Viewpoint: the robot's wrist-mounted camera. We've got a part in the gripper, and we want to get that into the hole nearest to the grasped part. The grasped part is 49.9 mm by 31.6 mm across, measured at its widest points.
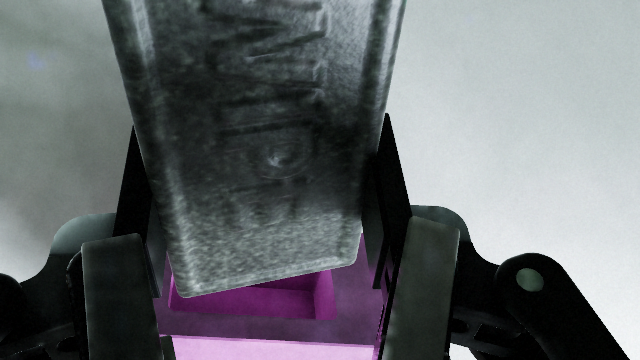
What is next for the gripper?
Swing the part's tail end 8 degrees to the right and 13 degrees further from the camera, pivoting on its leading end. Roll it 11 degrees clockwise, as seen from its tail end. Move the part 0.7 mm to the right and 3.9 mm further from the camera. Then guide it straight in.
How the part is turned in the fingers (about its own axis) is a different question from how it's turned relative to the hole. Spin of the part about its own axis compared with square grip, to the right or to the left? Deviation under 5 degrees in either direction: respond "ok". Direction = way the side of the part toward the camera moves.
Right
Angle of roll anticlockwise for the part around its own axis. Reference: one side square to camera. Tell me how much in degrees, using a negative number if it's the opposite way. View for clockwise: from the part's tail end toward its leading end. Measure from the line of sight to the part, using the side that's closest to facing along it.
+10
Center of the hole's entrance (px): (254, 274)
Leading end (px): (259, 237)
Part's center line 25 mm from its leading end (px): (257, 183)
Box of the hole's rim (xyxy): [166, 231, 338, 320]
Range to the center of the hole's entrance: 19.0 cm
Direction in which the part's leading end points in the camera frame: [-0.06, 0.64, 0.77]
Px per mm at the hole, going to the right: 3.2
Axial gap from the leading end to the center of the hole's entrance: 19.9 mm
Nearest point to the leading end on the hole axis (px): (264, 229)
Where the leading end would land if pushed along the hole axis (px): (250, 283)
